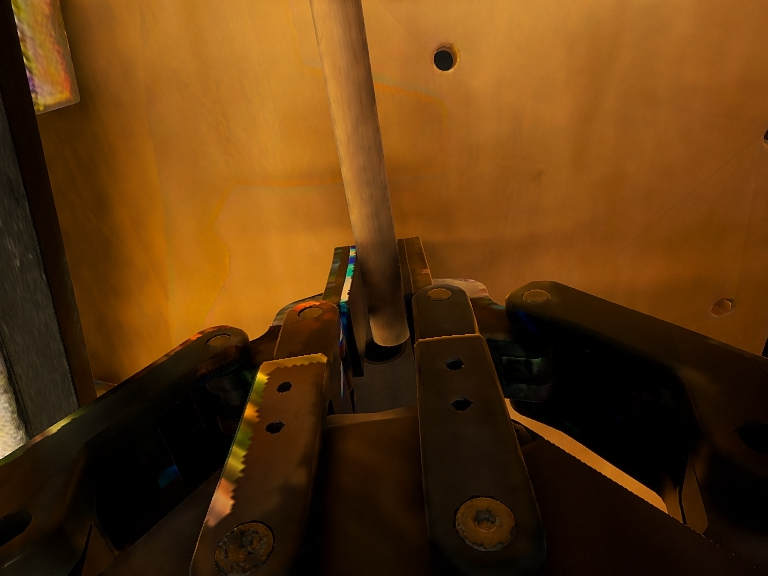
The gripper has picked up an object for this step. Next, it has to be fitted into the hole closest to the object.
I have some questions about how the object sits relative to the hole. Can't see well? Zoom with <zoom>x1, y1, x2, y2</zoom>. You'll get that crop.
<zoom>310, 180, 500, 370</zoom>
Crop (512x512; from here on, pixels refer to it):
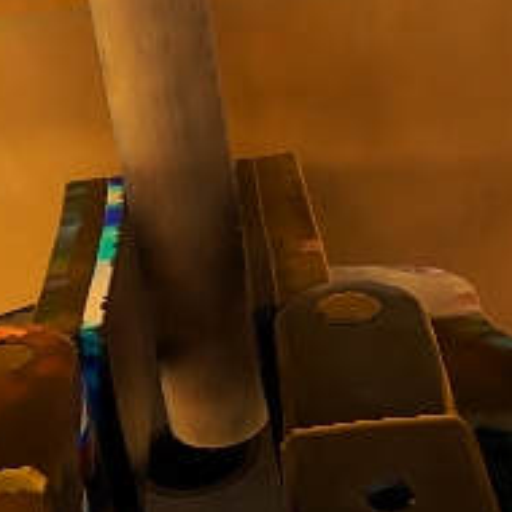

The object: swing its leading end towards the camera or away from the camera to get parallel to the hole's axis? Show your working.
If it were straight, the object would be seen about 55° from end-on
It's seen about 57° from end-on
Its back end leans 57 - 55 = 2° away from the camera, so its leading end points towards the camera
Answer: Away

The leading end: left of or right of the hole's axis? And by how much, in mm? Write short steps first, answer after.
Leading end at (220, 421), hole at (195, 454)
Gap along the axis ≈ 3.8 mm
Pushed straight in, it lands at (226, 447)
Its miss has a component of 31.1 px right
Scale that way ≈ 8.54 px/mm
Offset = 31.1 / 8.54 = 3.6 mm
Answer: Right, 3.6 mm

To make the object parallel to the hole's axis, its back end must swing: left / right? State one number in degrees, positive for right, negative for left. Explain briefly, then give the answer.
Leading end at (220, 421)
30 mm back along its center line: (180, 185)
If it were straight, that would be at (164, 192)
The difference has a component of 17.6 px right
At about 9.53 px/mm, that's 17.6 / 9.53 = 1.8 mm
Its back end leans asin(1.8 / 30) = 3° that way, so its leading end points left
Answer: -3
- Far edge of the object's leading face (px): (212, 395)
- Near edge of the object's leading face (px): (227, 449)
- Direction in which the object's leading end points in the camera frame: [0.15, 0.88, 0.46]
